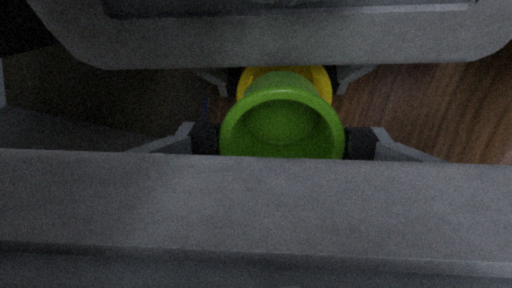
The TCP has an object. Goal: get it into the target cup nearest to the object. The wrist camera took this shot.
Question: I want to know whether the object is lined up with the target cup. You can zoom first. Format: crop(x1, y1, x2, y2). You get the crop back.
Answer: crop(200, 0, 400, 200)
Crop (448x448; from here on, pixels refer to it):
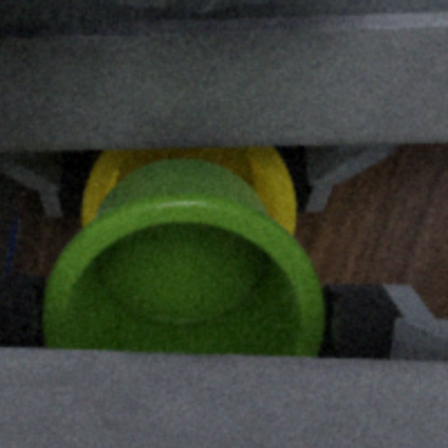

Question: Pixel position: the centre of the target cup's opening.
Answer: (188, 221)

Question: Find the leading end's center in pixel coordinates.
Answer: (181, 244)

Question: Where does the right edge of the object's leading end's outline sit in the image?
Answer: (272, 238)

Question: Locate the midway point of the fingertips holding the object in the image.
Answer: (181, 313)

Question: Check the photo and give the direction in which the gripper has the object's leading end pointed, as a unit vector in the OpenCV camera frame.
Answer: [0.06, -0.50, 0.86]

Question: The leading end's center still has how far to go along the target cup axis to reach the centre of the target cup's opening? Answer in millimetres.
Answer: 29.4 mm

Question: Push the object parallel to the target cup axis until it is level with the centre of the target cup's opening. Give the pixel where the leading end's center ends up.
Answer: (179, 208)

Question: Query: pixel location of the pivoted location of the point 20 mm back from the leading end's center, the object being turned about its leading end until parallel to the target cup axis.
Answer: (182, 276)

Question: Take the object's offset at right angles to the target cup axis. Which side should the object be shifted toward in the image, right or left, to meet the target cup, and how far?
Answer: Right, 2.2 mm

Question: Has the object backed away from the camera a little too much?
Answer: No

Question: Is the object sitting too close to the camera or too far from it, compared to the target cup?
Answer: Too close

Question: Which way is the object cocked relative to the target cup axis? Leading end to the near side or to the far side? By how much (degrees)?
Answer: 6° to the near side

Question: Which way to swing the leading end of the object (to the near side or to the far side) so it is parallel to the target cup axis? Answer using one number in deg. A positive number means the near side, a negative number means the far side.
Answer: -6
